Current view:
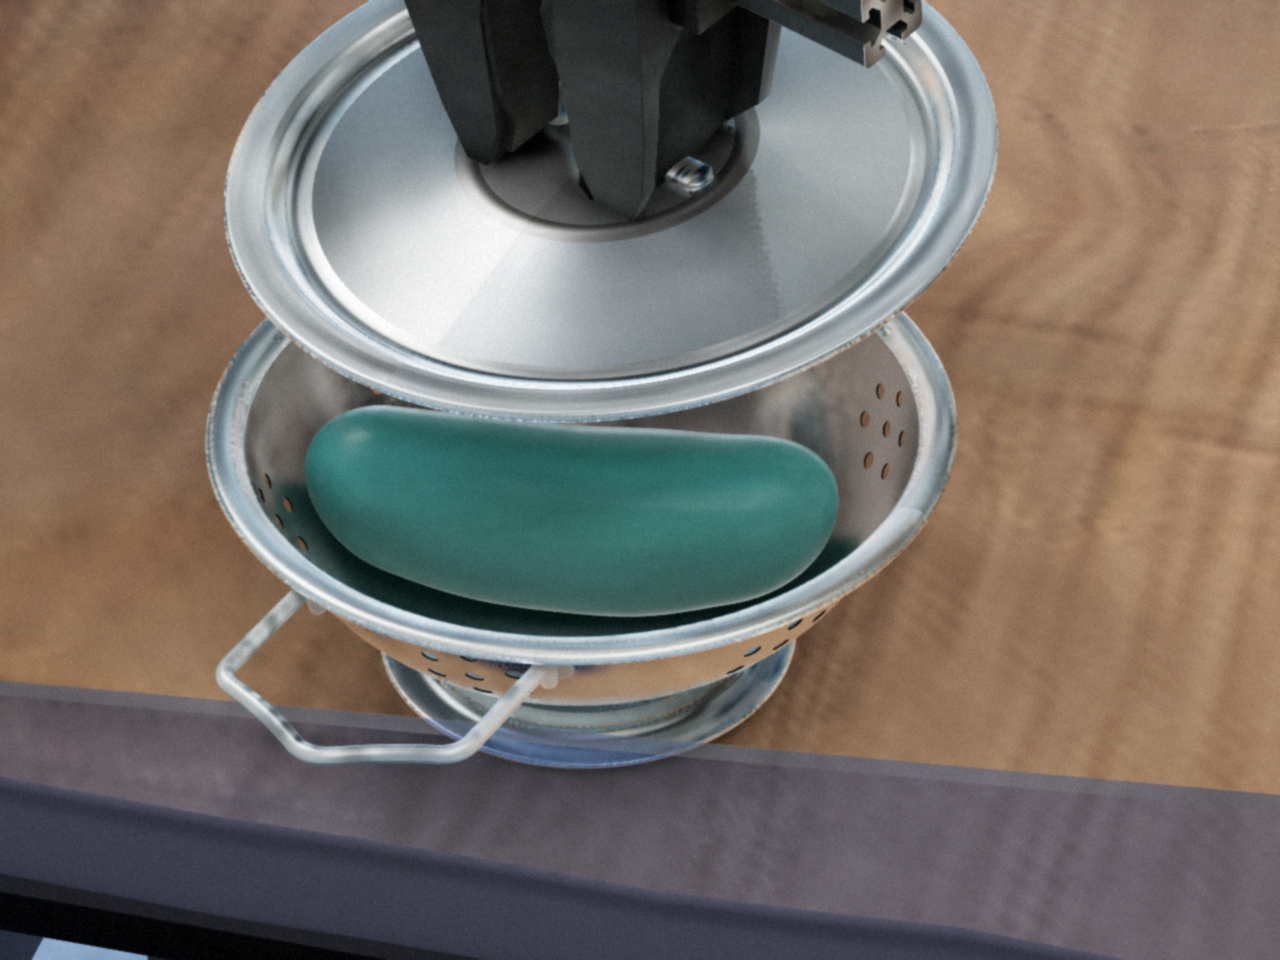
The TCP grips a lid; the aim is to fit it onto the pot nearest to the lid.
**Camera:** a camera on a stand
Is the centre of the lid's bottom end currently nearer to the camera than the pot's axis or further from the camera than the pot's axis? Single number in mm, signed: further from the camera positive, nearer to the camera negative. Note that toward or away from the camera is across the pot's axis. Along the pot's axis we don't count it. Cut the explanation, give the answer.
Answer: 6.5
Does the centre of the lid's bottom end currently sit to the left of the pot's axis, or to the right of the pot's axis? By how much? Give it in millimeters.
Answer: 4.6 mm right
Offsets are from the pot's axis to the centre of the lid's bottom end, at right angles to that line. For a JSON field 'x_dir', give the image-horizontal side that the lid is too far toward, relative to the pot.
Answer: right
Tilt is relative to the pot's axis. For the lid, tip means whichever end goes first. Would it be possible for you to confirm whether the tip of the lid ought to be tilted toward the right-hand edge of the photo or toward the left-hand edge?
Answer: It ought to be tilted toward the left-hand edge.
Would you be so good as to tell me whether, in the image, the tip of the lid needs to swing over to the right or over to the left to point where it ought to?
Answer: It needs to swing 5° over to the left.
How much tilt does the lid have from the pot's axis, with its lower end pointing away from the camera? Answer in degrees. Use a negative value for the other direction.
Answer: 6
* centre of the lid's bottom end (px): (610, 168)
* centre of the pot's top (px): (581, 412)
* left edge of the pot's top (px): (202, 422)
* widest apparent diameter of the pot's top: 753 px
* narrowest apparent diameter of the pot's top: 451 px
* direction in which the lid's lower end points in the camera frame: [0.11, 0.72, 0.68]
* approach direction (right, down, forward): [0.01, 0.79, 0.61]
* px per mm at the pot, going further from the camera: 4.4
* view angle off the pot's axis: 53°
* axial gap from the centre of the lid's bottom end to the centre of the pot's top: 34.5 mm
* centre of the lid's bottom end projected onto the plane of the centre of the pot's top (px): (615, 383)
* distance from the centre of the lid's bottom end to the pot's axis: 8.0 mm
